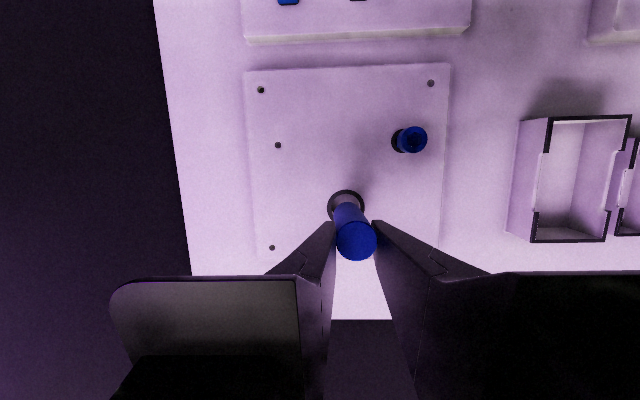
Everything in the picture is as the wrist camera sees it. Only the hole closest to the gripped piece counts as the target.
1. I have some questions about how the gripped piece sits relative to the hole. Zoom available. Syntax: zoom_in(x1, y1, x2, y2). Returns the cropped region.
zoom_in(300, 160, 400, 260)
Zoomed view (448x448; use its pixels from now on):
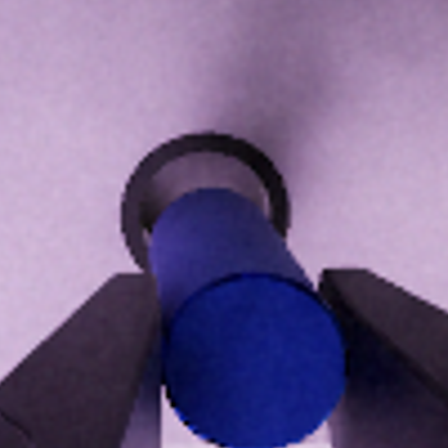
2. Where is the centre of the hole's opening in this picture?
(205, 215)
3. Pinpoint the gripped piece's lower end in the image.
(212, 248)
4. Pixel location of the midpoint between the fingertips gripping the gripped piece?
(221, 321)
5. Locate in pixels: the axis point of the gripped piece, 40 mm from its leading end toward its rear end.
(243, 335)
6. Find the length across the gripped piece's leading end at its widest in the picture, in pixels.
125 px
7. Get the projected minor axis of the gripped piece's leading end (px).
122 px
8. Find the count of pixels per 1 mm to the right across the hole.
7.7
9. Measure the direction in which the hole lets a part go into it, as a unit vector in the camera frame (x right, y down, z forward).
[0.03, -0.20, 0.98]
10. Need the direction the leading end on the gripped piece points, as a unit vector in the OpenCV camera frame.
[0.04, -0.14, 0.99]
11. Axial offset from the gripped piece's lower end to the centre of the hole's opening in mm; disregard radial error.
Can't tell exactly from nearly end-on: roughly 0 to 8 mm. A side view would help.
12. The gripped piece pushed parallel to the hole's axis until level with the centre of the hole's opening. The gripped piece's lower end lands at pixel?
(210, 242)
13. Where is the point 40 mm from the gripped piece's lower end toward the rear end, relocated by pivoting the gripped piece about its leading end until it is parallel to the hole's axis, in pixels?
(244, 360)
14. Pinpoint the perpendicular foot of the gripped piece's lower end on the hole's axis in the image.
(206, 221)
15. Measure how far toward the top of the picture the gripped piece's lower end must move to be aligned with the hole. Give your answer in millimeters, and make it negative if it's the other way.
+4
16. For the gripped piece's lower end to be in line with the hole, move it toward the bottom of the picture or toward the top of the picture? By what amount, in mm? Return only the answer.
Up, 4 mm
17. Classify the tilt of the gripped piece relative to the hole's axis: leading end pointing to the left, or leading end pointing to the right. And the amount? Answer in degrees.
Right, 0.2°
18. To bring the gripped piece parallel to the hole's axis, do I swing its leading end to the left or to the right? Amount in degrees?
Left, 0.2°
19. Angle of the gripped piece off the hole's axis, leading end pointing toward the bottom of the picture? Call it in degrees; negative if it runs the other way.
+3.6
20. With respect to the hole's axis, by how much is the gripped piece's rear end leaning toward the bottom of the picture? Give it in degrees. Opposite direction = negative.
-3.6
